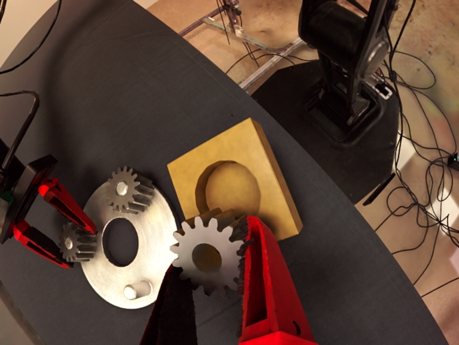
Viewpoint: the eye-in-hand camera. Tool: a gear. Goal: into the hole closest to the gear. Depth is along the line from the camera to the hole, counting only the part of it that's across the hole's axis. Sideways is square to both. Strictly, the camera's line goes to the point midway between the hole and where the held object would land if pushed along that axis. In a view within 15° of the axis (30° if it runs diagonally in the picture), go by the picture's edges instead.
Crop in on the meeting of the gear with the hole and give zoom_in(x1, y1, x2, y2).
zoom_in(90, 120, 310, 340)
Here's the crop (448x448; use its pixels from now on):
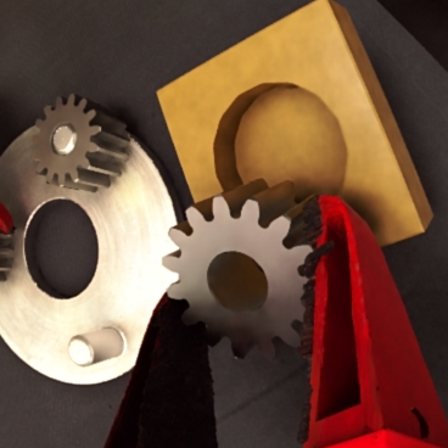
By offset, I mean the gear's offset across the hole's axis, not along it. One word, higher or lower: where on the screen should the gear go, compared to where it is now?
higher
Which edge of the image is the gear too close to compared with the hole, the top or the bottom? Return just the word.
bottom
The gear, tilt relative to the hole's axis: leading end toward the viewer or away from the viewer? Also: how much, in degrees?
away, 4 degrees
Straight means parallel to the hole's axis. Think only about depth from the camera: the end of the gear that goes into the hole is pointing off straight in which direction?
Away from the camera
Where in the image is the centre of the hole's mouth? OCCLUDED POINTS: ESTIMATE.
(275, 156)
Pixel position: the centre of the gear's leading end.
(275, 251)
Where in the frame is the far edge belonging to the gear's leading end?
(215, 272)
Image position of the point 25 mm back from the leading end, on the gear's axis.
(237, 282)
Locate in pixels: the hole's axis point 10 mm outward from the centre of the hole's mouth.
(260, 159)
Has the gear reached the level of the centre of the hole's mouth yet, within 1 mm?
no
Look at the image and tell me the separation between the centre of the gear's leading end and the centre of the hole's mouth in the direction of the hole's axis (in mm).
9.6 mm
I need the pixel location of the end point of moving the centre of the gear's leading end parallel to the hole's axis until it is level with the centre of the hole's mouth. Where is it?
(289, 243)
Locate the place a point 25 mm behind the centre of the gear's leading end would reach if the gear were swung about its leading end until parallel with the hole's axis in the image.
(229, 279)
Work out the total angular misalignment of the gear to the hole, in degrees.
5 degrees
